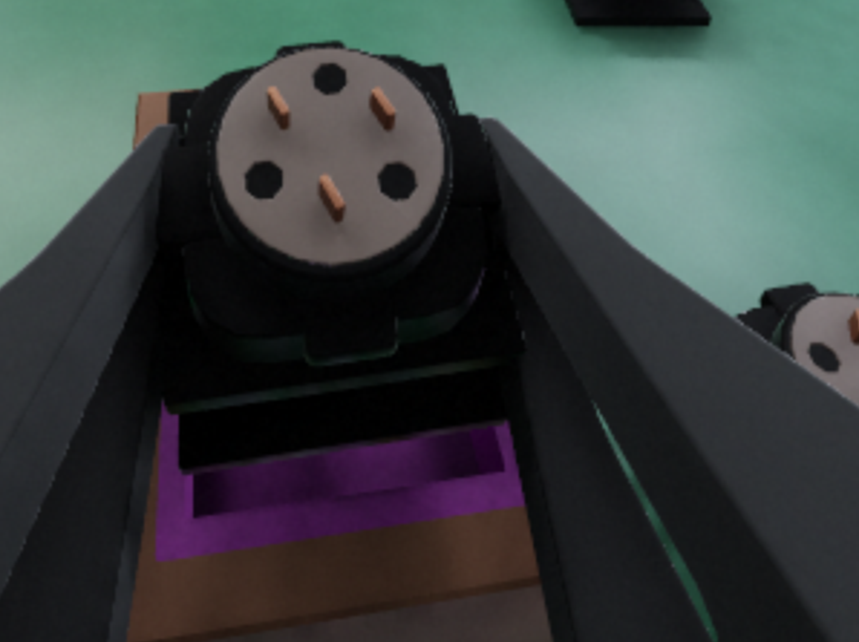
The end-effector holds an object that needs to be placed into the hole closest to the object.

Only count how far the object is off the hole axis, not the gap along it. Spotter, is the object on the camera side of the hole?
Yes
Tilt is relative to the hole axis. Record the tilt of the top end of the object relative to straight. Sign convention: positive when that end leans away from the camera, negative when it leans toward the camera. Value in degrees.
-10°
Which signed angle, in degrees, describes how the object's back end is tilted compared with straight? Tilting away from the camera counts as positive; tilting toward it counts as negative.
-10°
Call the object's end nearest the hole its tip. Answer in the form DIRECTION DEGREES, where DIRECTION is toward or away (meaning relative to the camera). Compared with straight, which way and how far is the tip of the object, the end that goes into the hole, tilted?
away 10
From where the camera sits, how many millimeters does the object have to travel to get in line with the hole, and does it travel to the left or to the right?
0.8 mm, to the right
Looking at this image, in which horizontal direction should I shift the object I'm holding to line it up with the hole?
To the right.
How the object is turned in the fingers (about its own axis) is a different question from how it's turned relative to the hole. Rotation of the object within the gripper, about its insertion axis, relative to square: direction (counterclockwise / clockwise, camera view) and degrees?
counterclockwise, 6°
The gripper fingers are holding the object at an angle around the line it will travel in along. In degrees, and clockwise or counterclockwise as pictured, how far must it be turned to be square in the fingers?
6 degrees, clockwise
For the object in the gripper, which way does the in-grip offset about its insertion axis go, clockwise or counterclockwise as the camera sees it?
counterclockwise
